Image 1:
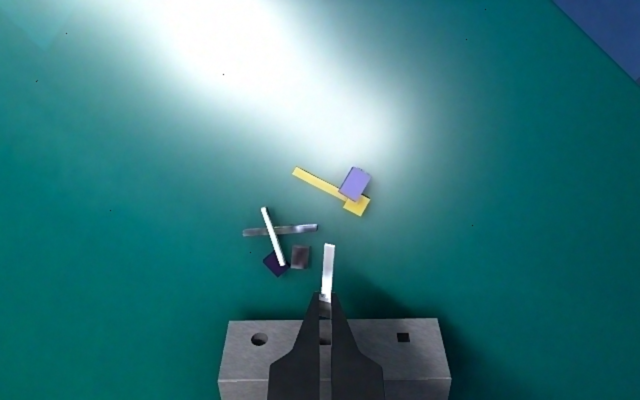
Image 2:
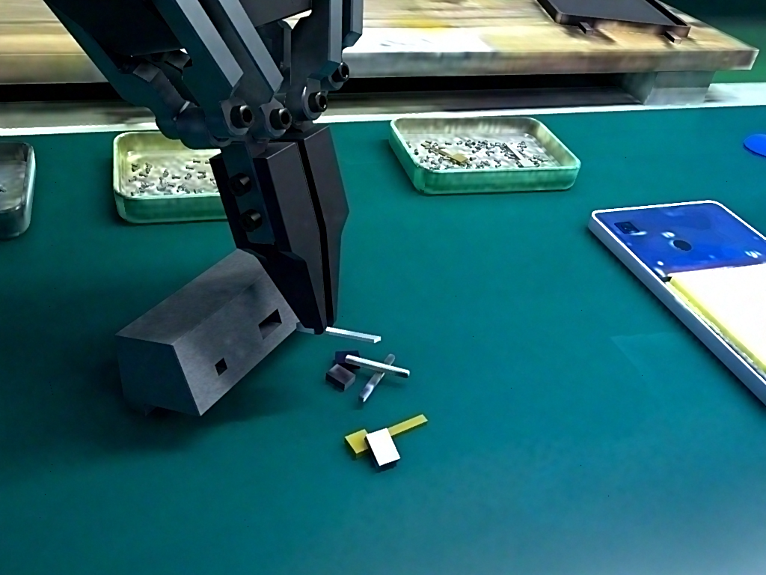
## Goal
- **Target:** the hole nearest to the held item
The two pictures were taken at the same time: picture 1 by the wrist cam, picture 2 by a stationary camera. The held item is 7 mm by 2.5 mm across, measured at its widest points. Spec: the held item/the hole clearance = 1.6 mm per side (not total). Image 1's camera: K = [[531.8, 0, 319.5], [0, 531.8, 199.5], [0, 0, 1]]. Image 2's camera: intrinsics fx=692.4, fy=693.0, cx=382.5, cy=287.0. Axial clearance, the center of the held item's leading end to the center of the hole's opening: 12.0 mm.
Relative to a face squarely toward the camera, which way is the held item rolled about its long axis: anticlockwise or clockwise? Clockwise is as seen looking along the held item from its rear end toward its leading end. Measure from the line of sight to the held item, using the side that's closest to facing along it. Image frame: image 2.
Anticlockwise
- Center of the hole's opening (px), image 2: (270, 324)

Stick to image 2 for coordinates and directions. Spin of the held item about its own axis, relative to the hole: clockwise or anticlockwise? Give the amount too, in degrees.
Clockwise, 16°
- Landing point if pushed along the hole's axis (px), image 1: (325, 339)

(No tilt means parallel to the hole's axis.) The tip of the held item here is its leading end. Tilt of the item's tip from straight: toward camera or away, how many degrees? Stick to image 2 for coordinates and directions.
Away, 3°

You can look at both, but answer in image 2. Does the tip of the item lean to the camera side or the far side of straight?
It leans to the far side, by 3°.
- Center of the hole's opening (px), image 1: (331, 338)

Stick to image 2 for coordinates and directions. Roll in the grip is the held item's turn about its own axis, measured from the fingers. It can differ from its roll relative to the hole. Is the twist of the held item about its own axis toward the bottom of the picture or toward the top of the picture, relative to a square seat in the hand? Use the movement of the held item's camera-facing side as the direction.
Up
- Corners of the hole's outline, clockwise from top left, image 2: (258, 324), (277, 308), (282, 323), (263, 340)
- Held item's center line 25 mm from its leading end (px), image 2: (368, 335)
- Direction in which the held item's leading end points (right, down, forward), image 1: [-0.04, 0.82, 0.58]
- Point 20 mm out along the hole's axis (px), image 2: (321, 331)

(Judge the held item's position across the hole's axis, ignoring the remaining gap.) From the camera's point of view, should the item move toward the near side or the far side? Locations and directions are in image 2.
Toward the near side.

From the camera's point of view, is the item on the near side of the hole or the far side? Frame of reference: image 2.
The far side.
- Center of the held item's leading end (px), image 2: (303, 323)
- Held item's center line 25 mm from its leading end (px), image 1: (328, 254)
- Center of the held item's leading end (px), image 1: (324, 314)
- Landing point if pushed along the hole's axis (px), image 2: (273, 319)

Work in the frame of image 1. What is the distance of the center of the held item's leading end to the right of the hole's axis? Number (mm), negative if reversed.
-2

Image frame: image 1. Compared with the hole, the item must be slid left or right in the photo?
Right
